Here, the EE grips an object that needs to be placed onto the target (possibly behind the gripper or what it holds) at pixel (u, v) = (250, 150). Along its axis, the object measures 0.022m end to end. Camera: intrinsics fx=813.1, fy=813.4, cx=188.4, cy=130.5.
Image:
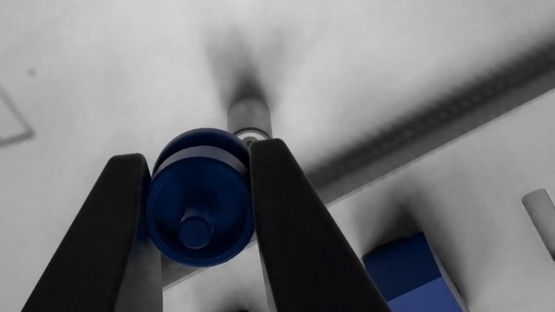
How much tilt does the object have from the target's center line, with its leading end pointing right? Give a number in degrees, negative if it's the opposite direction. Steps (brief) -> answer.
Leading end at (207, 180)
20 mm back along its center line: (196, 226)
If it were straight, that would be at (201, 259)
The difference has a component of 5.4 px left
At about 9.09 px/mm, that's 5.4 / 9.09 = 0.6 mm
Its rear end leans asin(0.6 / 20) = 2° that way, so its leading end points right
Answer: 2
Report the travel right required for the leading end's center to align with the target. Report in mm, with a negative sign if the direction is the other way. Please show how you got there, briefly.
Leading end at (207, 180), target at (250, 150)
Gap along the axis ≈ 32.4 mm
Pushed straight on, it lands at (213, 96)
Its miss has a component of 37.4 px left
Scale that way ≈ 5.82 px/mm
Offset = 37.4 / 5.82 = 6.4 mm
Answer: 6.4
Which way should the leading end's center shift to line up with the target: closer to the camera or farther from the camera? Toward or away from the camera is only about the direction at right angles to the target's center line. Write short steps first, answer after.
Leading end at (207, 180), target at (250, 150)
Gap along the axis ≈ 32.4 mm
Pushed straight on, it lands at (213, 96)
Its miss has a component of 54.1 px closer to the camera
Scale that way ≈ 5.38 px/mm
Offset = 54.1 / 5.38 = 10.1 mm
Answer: Farther
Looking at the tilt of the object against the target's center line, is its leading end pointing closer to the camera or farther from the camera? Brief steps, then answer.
Leading end at (207, 180)
20 mm back along its center line: (196, 226)
If it were straight, that would be at (201, 259)
The difference has a component of 31.1 px closer to the camera
At about 7.92 px/mm, that's 31.1 / 7.92 = 3.9 mm
Its rear end leans asin(3.9 / 20) = 11° that way, so its leading end points farther from the camera
Answer: Farther
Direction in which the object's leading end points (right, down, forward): [0.08, -0.19, 0.98]
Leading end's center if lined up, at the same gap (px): (254, 246)
